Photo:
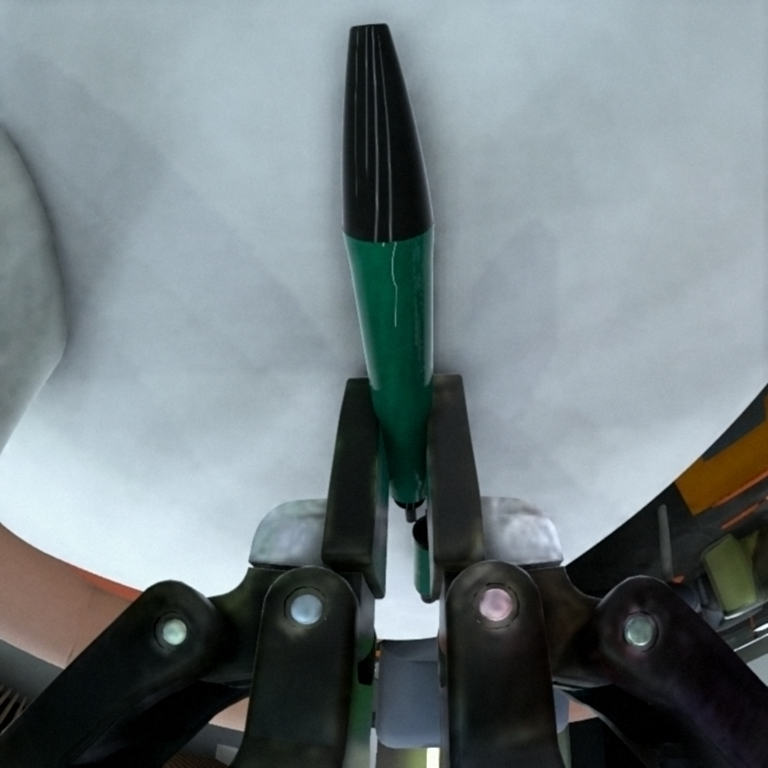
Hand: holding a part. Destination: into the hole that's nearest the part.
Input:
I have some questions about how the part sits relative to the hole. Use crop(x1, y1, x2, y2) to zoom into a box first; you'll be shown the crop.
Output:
crop(360, 420, 500, 560)
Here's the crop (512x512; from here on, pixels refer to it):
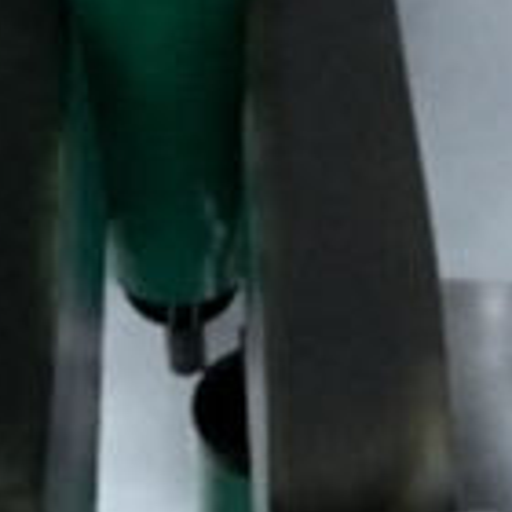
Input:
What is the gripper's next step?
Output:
Tilt the part's back end 10° away from the camera, pivoting on its leading end. Move the part 5.9 mm right and 2.8 mm toward the camera. Then push it straight in.
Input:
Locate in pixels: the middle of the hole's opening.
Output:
(263, 404)
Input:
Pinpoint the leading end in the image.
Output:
(186, 358)
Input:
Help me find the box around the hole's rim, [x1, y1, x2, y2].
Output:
[208, 358, 318, 451]
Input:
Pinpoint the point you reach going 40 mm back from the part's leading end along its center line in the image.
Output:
(167, 83)
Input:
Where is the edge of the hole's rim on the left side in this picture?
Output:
(207, 405)
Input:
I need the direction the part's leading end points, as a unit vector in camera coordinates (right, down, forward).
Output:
[0.08, 0.66, 0.75]
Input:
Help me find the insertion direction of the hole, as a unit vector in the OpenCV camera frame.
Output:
[0.08, 0.77, 0.63]
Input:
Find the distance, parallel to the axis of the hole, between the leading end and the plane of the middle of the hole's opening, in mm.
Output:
2.6 mm
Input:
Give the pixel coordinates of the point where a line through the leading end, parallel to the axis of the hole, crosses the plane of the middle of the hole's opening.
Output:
(187, 375)
